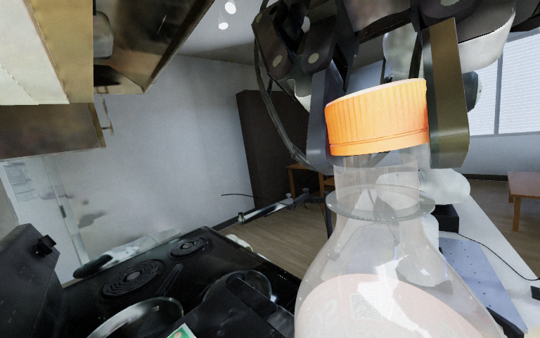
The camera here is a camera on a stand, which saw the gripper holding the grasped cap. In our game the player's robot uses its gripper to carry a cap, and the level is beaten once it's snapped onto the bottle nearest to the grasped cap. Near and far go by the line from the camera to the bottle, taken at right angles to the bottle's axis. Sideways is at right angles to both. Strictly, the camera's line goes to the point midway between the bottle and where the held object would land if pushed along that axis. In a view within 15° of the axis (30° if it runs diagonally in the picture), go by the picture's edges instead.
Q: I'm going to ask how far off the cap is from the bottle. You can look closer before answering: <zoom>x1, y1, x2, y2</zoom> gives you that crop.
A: <zoom>270, 10, 530, 270</zoom>
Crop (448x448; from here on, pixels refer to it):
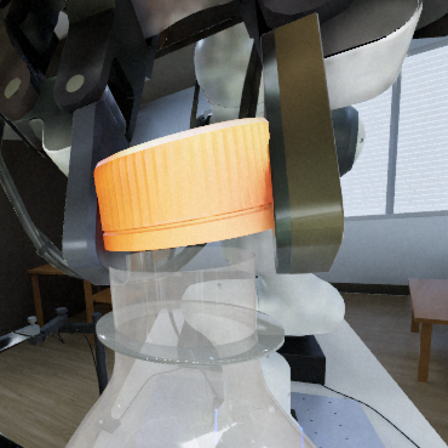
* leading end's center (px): (183, 234)
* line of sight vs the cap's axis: 83°
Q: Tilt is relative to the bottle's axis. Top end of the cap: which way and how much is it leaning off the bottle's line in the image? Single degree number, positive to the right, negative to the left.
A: -4°
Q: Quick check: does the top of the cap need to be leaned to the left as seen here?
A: No.
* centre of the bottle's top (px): (179, 321)
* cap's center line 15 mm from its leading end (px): (173, 155)
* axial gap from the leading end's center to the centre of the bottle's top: 17.5 mm
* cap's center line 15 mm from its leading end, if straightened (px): (179, 153)
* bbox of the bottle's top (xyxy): [95, 298, 284, 356]
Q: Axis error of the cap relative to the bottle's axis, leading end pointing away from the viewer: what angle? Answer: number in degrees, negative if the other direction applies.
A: 0
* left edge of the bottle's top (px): (96, 319)
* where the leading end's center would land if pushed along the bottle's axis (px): (188, 321)
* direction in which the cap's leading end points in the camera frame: [0.20, 0.97, 0.14]
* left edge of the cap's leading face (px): (105, 246)
